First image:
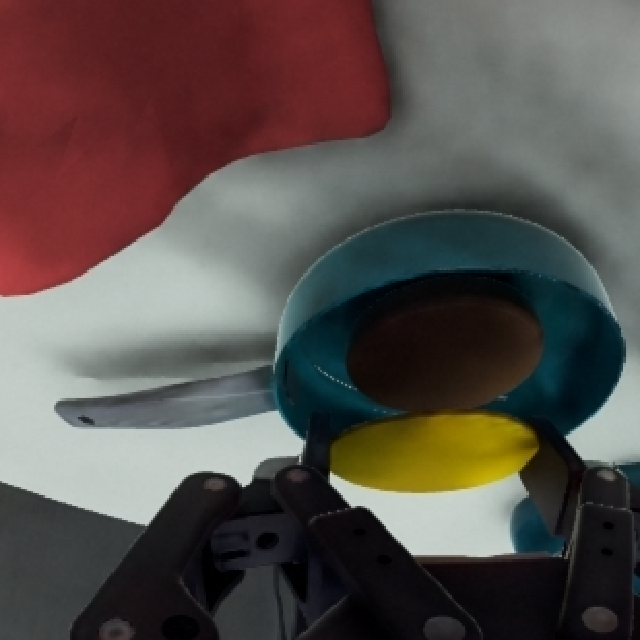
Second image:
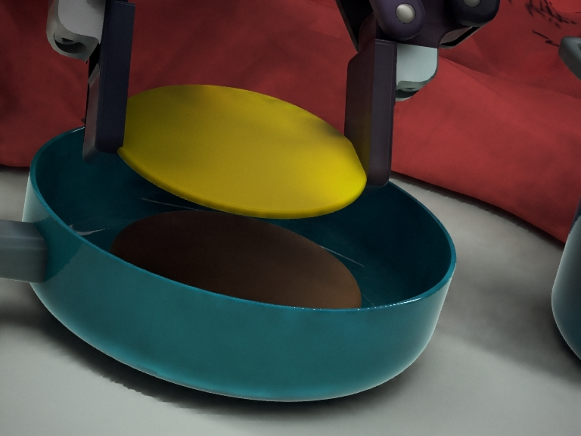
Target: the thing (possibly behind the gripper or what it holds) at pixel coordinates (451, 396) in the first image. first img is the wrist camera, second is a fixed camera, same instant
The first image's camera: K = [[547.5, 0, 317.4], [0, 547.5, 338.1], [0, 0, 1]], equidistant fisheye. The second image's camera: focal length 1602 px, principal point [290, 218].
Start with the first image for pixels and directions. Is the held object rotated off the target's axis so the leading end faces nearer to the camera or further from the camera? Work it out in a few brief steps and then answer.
Leading end at [431, 453]
10 mm back along its center line: [432, 484]
If it were straight, that would be at [433, 483]
The difference has a component of 1.0 px further from the camera
At about 1.28 px/mm, that's 1.0 / 1.28 = 0.8 mm
Its back end leans asin(0.8 / 10) = 5° that way, so its leading end points nearer to the camera
=> nearer
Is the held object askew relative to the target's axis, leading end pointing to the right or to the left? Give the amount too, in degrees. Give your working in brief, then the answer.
Leading end at [431, 453]
10 mm back along its center line: [432, 484]
If it were straight, that would be at [433, 483]
The difference has a component of 1.0 px to the left
At about 3.36 px/mm, that's 1.0 / 3.36 = 0.3 mm
Its back end leans asin(0.3 / 10) = 2° that way, so its leading end points to the right
=> right, 2°
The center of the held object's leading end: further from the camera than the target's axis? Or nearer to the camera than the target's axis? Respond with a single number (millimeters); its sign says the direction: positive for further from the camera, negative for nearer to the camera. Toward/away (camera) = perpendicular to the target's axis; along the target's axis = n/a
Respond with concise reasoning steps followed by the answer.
The first image: leading end at [431, 453], target at [451, 396]
The second image: leading end at [238, 151], target at [245, 206]
Let g be the gap along the axis, d the offset away from the first image's camera, and s the offset to the right in the first image
s ≈ -7.8 mm
In the first image it looks 16.8 mm out along the axis: 0.85 g + 0.52 d + 0.01 s = 16.8
In the second image it looks 13.0 mm out along the axis: 0.92 g - 0.34 d + 0.19 s = 13.0
Solving: g = 17.3 mm, d = 4.2 mm
=> 4.2
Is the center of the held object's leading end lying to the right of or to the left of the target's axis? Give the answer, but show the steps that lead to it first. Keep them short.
Leading end at [431, 453], target at [451, 396]
Gap along the axis ≈ 17.2 mm
Pushed straight in, it lands at [427, 405]
Its miss has a component of 24.4 px to the left
Scale that way ≈ 3.13 px/mm
Offset = 24.4 / 3.13 = 7.8 mm
=> left
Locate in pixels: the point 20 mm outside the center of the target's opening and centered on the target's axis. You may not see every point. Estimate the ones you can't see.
[457, 453]
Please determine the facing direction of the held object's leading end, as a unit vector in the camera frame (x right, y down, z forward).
[0.04, -0.83, 0.55]
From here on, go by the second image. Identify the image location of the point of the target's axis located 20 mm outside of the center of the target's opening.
[262, 136]
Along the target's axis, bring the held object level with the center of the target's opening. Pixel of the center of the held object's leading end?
[223, 213]
